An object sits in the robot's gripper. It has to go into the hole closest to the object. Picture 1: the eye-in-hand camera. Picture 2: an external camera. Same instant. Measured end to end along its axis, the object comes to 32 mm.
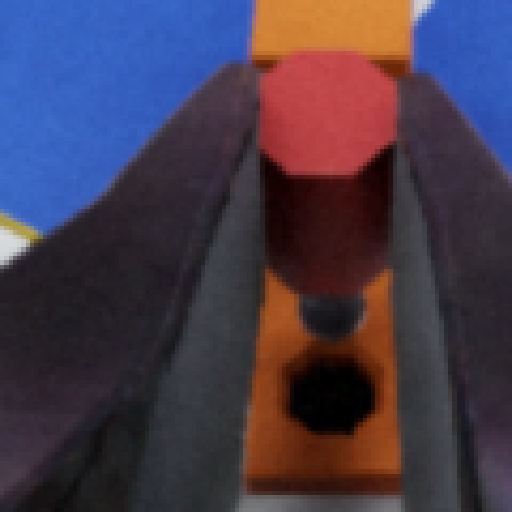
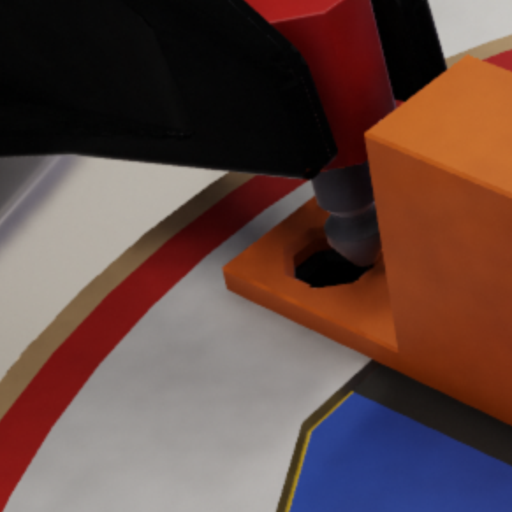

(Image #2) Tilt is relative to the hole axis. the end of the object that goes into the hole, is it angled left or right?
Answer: right
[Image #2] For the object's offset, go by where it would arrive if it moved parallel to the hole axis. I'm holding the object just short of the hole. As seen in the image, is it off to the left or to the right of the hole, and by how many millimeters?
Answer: To the right, 3.0 mm
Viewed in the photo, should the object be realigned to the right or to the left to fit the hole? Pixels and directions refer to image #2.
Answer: Left
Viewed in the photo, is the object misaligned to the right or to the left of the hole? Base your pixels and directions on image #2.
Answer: Right
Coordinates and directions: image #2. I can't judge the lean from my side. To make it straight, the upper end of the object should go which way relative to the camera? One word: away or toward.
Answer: toward
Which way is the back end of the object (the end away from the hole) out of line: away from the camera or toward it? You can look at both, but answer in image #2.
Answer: Away from the camera
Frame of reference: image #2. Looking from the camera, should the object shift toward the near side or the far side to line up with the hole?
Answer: Far side
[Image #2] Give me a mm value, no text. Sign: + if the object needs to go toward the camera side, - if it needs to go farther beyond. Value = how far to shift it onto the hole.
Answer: -3.4
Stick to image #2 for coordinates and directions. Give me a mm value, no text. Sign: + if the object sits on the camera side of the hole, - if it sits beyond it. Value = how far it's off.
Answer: 3.4
